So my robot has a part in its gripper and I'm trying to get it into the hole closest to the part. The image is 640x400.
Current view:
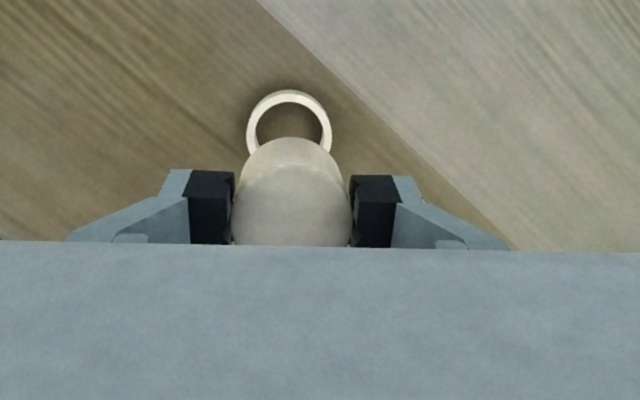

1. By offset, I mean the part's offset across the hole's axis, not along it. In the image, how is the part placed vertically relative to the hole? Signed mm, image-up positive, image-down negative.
+7.6 mm
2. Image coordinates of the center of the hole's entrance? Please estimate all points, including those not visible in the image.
[289, 137]
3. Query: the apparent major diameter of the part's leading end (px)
102 px
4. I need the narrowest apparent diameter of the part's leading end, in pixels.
96 px
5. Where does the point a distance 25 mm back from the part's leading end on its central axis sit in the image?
[291, 218]
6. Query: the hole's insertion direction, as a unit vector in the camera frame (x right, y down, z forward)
[-0.05, -0.33, 0.94]
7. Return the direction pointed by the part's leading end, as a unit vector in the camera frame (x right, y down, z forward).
[-0.06, -0.33, 0.94]
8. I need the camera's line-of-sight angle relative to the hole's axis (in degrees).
13°
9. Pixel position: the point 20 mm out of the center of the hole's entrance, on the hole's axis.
[288, 147]
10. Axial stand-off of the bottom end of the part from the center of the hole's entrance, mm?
Hard to tell when looking along the axis: probably 85 to 111 mm. A side view would settle it.
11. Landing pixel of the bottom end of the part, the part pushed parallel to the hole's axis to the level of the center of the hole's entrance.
[291, 121]
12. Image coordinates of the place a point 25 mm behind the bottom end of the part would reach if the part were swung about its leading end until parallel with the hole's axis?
[290, 218]
